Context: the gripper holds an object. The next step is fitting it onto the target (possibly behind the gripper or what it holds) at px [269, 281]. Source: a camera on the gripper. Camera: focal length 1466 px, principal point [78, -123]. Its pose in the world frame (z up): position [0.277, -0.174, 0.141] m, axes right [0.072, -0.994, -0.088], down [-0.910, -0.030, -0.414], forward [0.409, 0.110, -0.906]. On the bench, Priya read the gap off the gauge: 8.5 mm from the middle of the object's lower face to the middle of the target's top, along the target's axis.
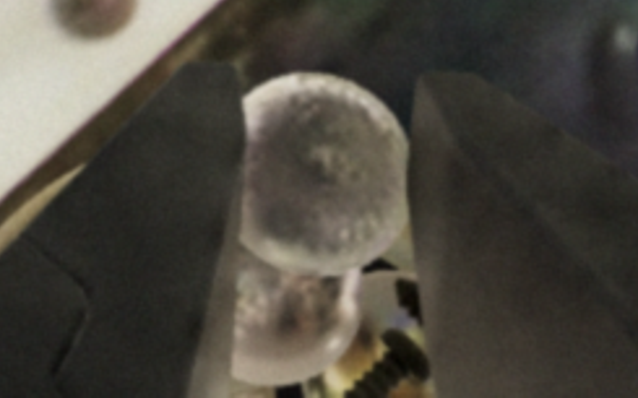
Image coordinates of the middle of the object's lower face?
[312, 174]
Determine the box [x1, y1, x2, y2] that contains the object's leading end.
[211, 75, 413, 277]
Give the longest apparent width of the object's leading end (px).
208 px
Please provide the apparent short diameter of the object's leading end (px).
195 px
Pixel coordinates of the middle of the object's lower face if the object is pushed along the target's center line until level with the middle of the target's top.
[306, 197]
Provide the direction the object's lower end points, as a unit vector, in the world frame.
[0.06, 0.08, -1.00]
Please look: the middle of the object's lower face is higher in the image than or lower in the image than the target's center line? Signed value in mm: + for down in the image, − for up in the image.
-6.8
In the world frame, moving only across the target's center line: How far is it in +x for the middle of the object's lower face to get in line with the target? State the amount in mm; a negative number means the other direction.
-7.1
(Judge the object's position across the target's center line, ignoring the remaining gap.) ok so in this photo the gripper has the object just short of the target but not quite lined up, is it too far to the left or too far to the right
too far to the right
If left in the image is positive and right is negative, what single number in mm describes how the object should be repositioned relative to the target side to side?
+3.4 mm
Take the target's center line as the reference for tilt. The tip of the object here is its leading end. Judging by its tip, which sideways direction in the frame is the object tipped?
Left
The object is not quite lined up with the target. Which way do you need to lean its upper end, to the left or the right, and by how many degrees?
To the left, 4.1°
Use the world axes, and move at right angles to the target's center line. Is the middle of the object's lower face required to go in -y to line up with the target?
no
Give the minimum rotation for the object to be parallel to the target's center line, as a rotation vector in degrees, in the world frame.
[-4, 3, 0]
